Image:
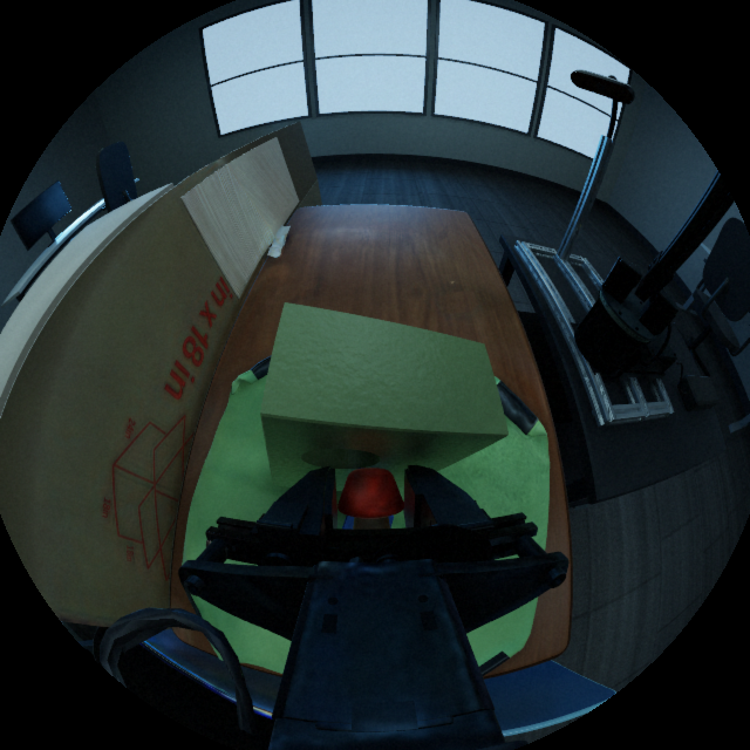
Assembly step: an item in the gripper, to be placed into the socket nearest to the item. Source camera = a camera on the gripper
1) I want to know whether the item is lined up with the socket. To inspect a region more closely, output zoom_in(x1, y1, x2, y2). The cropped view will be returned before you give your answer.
zoom_in(250, 320, 490, 560)
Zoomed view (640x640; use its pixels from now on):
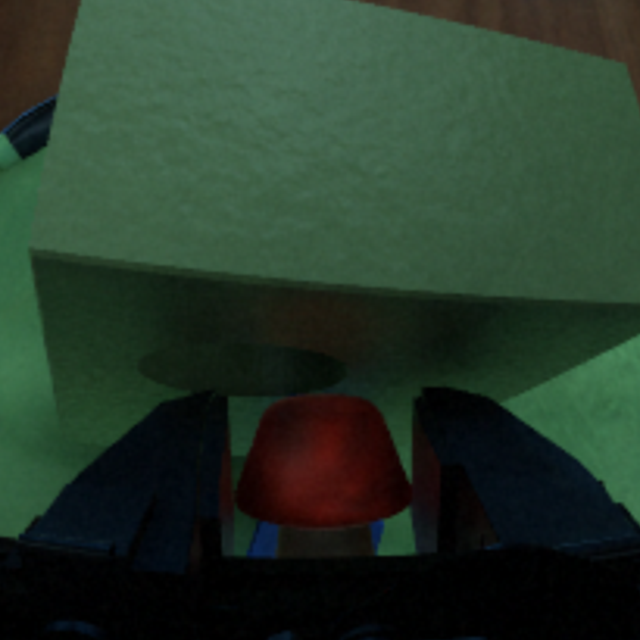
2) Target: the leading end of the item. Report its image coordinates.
(321, 394)
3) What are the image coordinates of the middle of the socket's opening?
(242, 373)
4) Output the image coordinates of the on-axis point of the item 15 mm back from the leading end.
(323, 493)
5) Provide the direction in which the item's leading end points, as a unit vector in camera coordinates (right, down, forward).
[-0.02, -0.96, 0.28]
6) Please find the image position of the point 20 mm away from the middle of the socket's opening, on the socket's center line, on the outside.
(242, 506)
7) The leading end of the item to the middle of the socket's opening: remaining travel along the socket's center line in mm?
3.3 mm
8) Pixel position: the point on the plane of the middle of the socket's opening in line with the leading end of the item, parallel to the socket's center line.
(320, 372)
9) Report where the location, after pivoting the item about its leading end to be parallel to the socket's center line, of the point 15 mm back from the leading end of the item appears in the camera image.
(323, 494)
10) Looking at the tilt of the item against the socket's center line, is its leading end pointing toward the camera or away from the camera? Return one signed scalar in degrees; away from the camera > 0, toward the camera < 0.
-16
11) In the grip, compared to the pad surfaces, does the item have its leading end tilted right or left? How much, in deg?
0°
